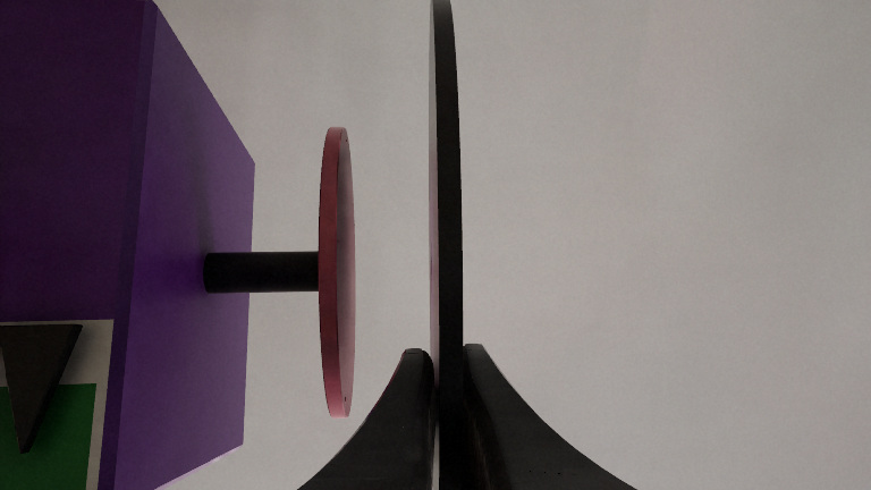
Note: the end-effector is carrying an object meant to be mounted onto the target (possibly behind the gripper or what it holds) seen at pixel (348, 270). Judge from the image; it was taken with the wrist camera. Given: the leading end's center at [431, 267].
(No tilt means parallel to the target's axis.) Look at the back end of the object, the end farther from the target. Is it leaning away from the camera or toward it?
Toward it
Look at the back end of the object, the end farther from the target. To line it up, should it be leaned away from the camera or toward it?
Away
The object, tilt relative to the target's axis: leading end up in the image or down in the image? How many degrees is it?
0°
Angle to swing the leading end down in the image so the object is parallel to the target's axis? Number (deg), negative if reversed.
0
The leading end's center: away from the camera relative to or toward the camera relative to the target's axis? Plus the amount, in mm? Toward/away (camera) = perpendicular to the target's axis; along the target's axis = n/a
Unclear from this view: somewhere between 11.0 mm toward and 11.0 mm away. I'd look again from closer, or from another side.
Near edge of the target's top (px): [336, 271]
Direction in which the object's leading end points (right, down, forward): [-1.00, 0.01, -0.02]
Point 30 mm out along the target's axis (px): [448, 269]
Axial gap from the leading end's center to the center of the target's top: 24.9 mm
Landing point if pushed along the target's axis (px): [348, 268]
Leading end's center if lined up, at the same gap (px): [431, 269]
